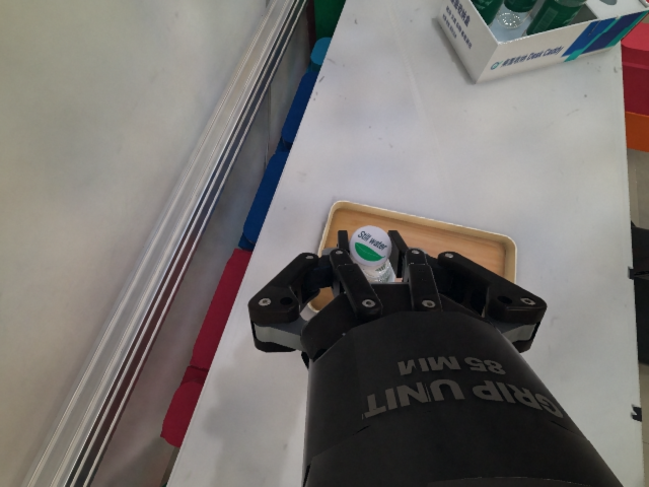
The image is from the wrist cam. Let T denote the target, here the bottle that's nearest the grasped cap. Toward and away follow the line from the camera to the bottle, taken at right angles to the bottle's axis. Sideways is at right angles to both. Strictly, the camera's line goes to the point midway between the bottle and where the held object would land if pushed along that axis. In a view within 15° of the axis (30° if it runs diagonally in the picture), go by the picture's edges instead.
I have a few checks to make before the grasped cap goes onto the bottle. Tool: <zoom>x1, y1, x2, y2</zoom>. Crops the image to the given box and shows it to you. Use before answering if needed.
<zoom>290, 200, 400, 310</zoom>
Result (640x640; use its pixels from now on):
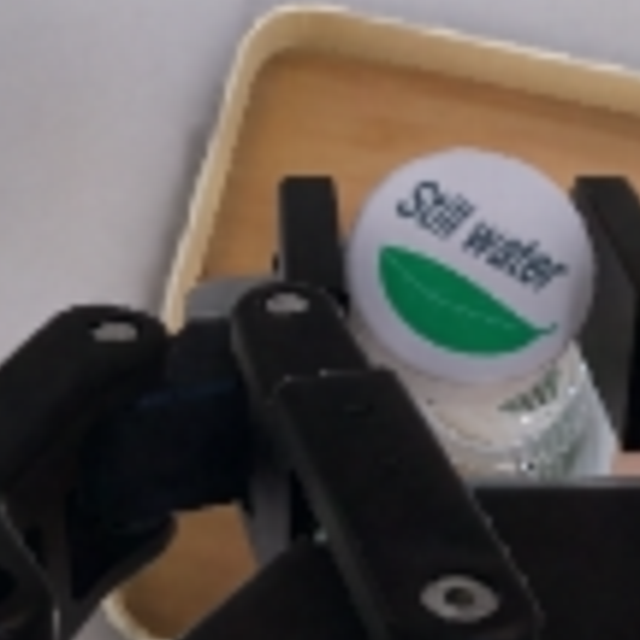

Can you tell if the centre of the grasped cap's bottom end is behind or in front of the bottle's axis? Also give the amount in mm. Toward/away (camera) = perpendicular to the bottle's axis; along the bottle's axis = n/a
In front, 7 mm

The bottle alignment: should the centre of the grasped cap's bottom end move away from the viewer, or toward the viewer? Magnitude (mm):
Away, 7 mm

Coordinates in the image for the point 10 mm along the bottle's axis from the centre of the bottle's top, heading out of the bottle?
[519, 328]

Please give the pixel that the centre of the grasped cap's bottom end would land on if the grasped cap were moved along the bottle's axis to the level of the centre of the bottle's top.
[428, 351]

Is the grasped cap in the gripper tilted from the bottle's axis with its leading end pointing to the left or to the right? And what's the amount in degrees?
Left, 1°

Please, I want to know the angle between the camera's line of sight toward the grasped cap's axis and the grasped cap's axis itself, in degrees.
16°

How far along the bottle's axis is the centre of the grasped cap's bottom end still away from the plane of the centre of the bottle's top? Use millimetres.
Can't tell exactly from this far: about 31 to 56 mm. A closer look would help.

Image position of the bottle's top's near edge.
[472, 414]

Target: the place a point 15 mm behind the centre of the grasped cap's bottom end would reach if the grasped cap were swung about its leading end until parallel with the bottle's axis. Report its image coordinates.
[468, 261]

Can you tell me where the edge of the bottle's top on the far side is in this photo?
[545, 276]

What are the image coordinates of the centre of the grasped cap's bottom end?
[454, 293]

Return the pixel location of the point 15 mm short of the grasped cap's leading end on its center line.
[470, 264]

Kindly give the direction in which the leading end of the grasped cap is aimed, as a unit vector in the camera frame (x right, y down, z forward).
[0.02, 0.27, 0.96]

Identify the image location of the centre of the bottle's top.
[509, 344]
